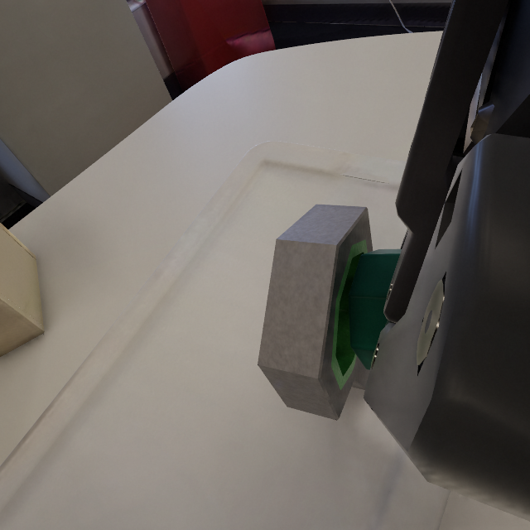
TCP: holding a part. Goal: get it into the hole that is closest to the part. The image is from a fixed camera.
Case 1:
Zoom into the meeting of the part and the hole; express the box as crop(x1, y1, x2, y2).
crop(230, 140, 510, 420)
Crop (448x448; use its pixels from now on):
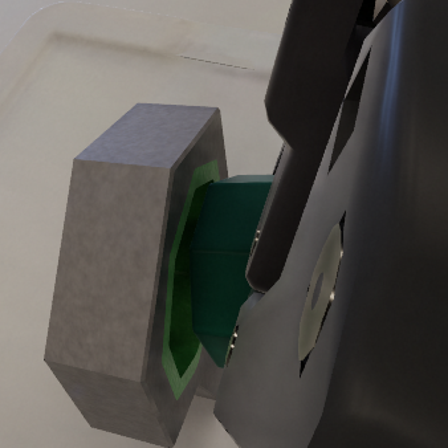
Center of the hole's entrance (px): (197, 276)
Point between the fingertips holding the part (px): (307, 278)
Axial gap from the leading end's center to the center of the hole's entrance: 4.8 mm
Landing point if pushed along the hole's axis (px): (201, 264)
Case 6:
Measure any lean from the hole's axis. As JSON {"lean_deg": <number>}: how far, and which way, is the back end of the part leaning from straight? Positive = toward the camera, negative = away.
{"lean_deg": 11}
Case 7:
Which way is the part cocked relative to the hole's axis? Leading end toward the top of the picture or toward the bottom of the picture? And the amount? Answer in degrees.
Down, 5°
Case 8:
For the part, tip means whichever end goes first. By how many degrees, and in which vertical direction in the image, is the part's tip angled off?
5° down
